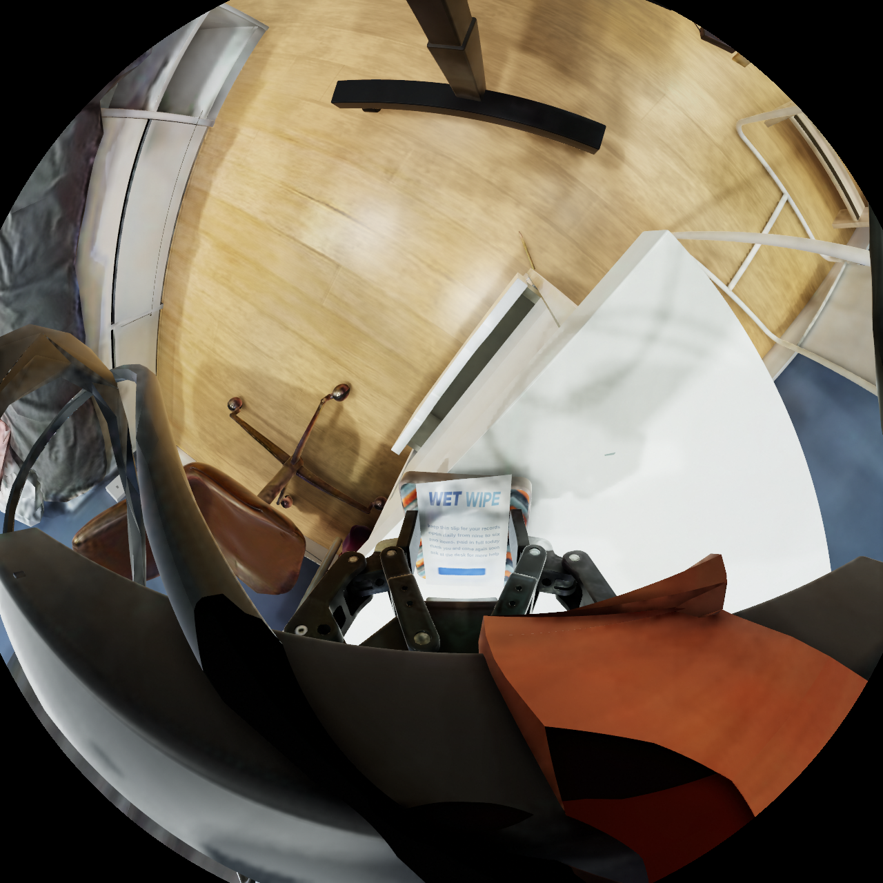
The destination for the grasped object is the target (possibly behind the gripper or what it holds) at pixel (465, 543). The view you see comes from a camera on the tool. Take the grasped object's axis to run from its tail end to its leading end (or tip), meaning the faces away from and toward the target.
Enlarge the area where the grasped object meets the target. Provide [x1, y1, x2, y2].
[300, 330, 610, 640]
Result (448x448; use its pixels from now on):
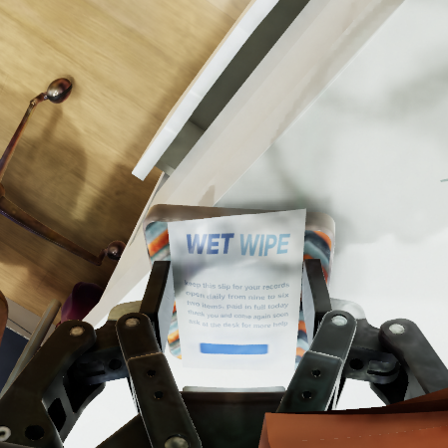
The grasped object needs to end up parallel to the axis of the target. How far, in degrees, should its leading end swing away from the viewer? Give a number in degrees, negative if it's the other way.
-11
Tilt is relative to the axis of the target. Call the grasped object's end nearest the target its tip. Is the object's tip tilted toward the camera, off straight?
No.
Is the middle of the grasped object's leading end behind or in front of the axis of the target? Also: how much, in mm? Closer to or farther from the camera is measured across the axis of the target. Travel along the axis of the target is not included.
in front, 17 mm
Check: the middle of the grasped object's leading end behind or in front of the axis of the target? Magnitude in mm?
in front, 17 mm
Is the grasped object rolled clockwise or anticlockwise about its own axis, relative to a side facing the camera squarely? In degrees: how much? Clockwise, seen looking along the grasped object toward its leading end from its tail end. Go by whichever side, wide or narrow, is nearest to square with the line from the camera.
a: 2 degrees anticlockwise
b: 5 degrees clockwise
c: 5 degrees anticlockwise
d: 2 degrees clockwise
c
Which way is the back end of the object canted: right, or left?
It's canted right.
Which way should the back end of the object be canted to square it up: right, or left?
It should be canted left.
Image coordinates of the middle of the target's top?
[239, 307]
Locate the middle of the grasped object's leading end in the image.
[237, 300]
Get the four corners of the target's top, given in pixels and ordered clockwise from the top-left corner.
[138, 217], [337, 228], [317, 373], [170, 359]
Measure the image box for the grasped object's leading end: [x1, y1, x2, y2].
[166, 213, 305, 369]
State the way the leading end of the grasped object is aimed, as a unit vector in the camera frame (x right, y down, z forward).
[0.11, -0.37, 0.92]
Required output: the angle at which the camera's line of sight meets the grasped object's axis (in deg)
38 degrees
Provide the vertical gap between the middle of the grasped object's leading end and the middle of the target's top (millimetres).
10 mm
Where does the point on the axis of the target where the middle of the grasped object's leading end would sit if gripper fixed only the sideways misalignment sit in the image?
[236, 324]
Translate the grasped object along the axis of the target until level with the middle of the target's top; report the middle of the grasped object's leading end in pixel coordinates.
[240, 283]
